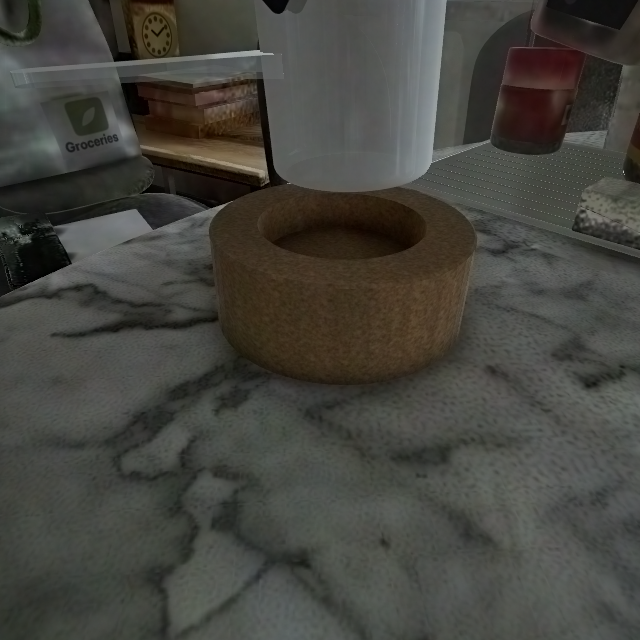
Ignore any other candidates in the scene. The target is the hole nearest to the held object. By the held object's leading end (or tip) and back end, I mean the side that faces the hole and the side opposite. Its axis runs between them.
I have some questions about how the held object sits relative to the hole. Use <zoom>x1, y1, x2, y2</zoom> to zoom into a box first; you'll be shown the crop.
<zoom>170, 0, 560, 390</zoom>
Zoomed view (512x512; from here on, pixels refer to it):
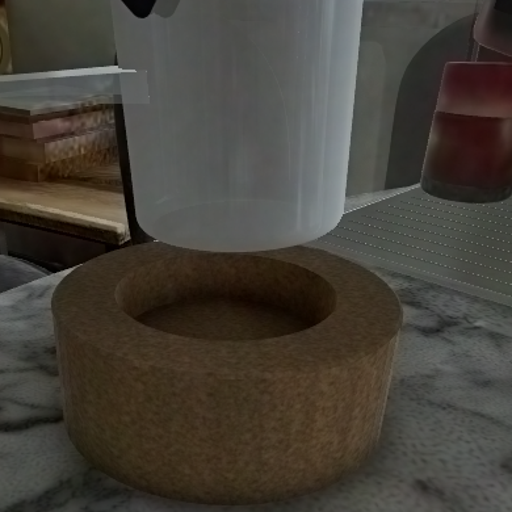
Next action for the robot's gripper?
Tilt the held object's back end 3° right, pivoting on its leading end. Shift the held object 2.2 mm left and 2.8 mm towards the camera. Then push it straight in.
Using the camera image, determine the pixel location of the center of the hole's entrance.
(226, 291)
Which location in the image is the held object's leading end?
(239, 223)
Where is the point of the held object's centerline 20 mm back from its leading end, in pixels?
(238, 124)
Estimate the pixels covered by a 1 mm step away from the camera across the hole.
1.7
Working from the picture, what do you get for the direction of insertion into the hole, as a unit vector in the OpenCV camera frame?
[-0.02, 0.84, 0.55]
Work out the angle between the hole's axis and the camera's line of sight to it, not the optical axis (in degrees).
68
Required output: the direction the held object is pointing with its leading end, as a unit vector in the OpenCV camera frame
[0.04, 0.84, 0.54]
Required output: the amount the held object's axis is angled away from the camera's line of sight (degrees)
74
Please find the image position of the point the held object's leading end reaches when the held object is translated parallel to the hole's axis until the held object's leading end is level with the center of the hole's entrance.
(235, 286)
